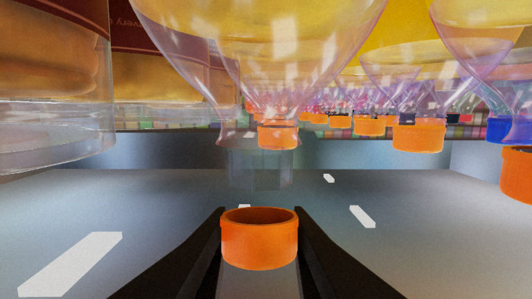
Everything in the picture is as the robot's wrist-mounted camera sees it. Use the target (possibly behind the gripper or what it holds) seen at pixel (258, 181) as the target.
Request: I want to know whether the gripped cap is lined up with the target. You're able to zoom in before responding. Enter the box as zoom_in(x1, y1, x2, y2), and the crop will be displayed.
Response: zoom_in(180, 150, 320, 290)
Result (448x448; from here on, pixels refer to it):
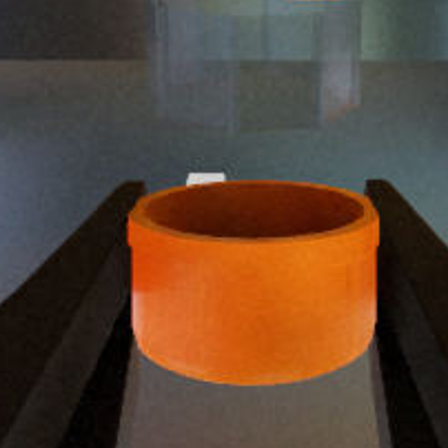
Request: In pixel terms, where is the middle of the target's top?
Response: (252, 99)
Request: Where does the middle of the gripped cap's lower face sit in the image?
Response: (254, 207)
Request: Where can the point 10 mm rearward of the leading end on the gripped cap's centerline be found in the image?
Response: (254, 286)
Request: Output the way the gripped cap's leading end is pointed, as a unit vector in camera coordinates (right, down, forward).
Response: [0.00, -1.00, 0.01]
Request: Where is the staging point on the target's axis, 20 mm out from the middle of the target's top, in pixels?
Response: (251, 251)
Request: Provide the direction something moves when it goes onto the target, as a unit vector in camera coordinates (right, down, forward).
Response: [0.01, -0.99, -0.16]
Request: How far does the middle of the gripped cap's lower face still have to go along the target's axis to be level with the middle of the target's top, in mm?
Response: 14.0 mm
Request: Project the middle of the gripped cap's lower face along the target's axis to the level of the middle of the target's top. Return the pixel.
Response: (255, 99)
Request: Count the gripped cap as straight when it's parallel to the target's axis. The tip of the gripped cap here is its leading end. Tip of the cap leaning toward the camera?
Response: No
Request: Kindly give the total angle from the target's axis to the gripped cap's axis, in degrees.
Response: 10
